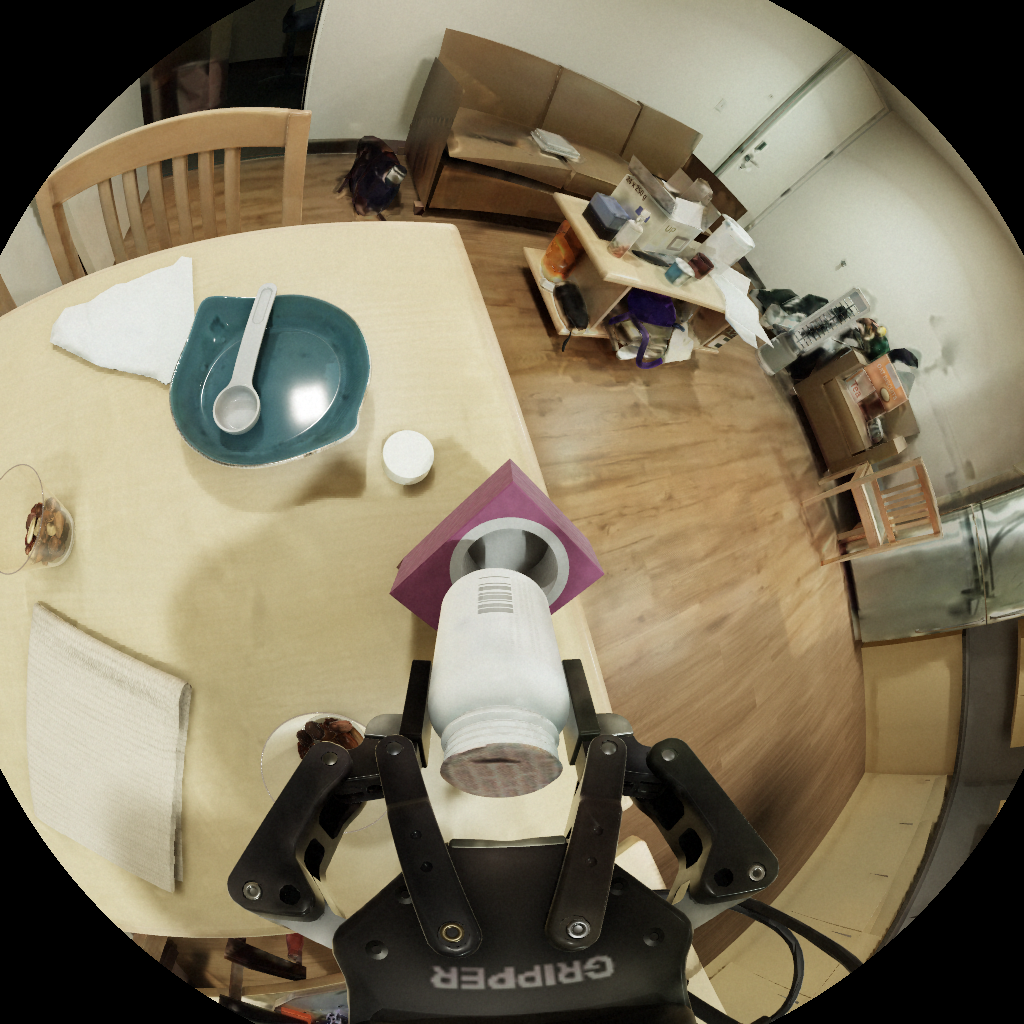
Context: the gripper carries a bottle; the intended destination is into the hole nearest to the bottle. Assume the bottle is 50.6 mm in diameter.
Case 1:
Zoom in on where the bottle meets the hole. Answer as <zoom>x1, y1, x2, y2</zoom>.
<zoom>240, 520, 640, 920</zoom>
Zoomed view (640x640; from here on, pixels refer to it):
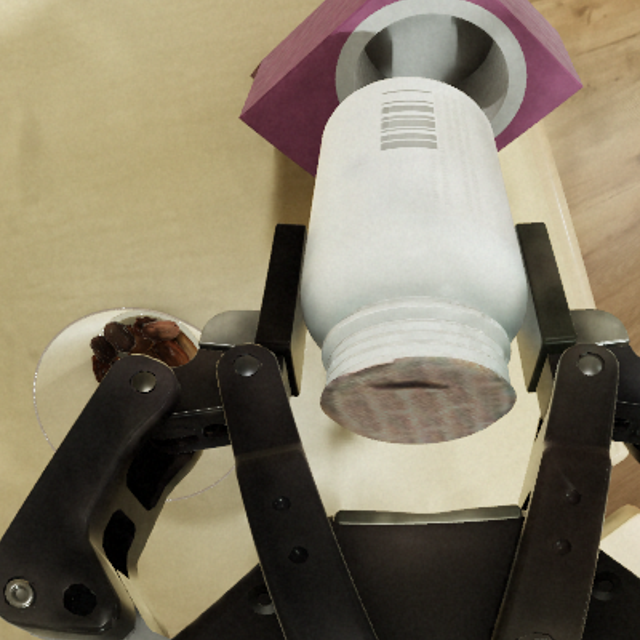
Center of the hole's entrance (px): (431, 84)
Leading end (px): (408, 145)
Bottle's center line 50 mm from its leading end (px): (412, 271)
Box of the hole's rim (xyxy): [353, 13, 508, 146]
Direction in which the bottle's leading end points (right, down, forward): [-0.06, -0.39, 0.92]
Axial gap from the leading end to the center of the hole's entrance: 34.4 mm
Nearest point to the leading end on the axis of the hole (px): (435, 144)
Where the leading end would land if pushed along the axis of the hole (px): (407, 85)
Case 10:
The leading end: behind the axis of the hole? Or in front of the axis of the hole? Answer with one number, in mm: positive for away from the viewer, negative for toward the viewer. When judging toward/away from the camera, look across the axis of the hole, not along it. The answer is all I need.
0.1
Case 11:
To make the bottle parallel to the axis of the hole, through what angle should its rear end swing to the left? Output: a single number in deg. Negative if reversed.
0.9
